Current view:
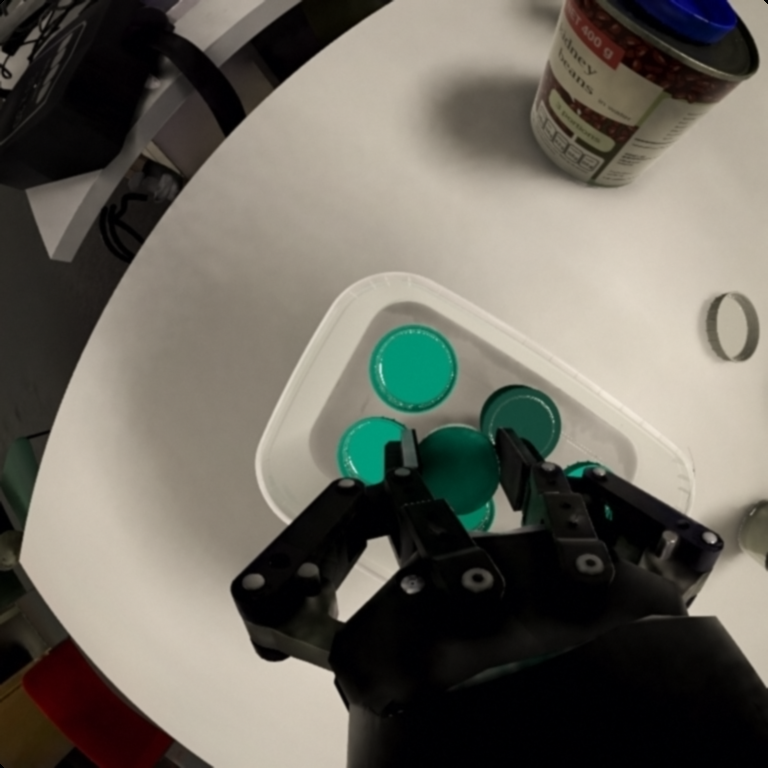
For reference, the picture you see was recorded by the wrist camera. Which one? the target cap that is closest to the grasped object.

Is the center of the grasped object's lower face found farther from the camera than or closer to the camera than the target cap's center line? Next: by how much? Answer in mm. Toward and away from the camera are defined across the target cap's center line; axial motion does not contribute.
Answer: Closer, 25.9 mm

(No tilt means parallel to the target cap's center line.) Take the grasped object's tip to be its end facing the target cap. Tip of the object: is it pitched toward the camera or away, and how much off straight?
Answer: Away, 8°

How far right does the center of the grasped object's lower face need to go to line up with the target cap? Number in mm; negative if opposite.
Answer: -1.0

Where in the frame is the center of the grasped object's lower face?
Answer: (455, 468)

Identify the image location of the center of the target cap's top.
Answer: (454, 514)

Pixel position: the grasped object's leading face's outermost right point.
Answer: (500, 466)

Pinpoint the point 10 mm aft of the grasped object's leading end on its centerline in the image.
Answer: (455, 472)

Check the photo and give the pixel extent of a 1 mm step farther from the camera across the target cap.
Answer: 1.8

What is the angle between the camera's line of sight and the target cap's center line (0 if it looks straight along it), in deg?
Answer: 26 deg

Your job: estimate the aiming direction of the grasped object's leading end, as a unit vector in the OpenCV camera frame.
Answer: [0.20, 0.04, 0.98]

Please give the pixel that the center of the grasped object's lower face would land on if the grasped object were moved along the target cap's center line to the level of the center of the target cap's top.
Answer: (455, 465)

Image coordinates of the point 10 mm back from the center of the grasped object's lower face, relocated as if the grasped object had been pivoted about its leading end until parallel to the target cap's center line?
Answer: (455, 475)
